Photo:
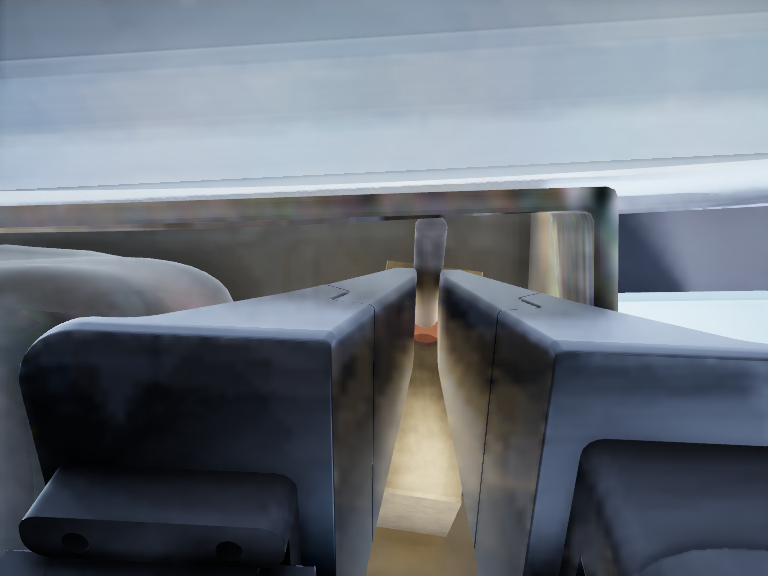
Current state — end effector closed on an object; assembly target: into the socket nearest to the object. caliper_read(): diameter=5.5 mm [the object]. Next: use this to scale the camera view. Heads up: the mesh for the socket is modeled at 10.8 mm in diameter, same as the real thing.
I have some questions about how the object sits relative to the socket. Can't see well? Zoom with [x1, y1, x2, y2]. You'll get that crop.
[330, 220, 510, 400]
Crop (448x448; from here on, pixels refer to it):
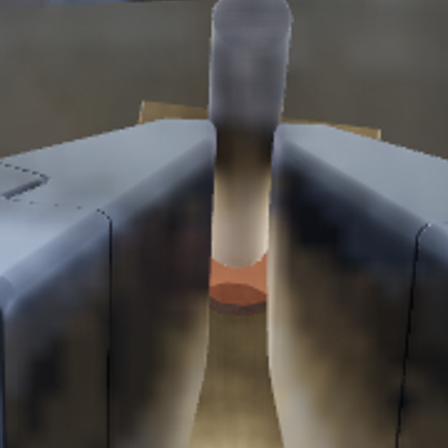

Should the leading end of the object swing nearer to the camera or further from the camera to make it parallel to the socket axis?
Further

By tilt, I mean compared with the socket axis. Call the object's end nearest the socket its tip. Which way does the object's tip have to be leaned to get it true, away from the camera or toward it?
Away

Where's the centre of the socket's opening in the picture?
(240, 247)

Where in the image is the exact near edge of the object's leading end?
(233, 271)

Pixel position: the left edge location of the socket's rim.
(177, 240)

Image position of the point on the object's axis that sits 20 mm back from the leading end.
(245, 114)

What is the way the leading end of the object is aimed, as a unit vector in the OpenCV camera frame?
[0.02, 0.52, 0.85]

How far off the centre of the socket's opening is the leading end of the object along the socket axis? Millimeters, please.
2.1 mm

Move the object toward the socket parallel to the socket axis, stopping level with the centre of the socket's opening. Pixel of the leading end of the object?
(235, 252)

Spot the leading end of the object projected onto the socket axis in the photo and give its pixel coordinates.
(241, 236)

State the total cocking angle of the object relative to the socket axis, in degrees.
4°
